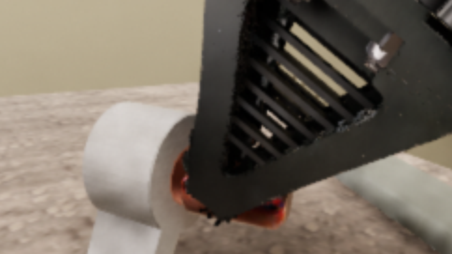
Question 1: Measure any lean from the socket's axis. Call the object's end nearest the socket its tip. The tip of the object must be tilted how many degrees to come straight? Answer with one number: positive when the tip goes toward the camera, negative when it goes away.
-8°

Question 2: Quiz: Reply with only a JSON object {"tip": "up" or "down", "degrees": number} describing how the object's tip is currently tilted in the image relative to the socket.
{"tip": "down", "degrees": 3}

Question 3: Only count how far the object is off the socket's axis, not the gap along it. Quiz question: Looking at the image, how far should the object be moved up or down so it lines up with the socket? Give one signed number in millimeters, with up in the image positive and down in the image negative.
+3.7 mm

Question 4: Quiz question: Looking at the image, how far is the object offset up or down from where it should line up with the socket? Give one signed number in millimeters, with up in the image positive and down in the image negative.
-3.7 mm
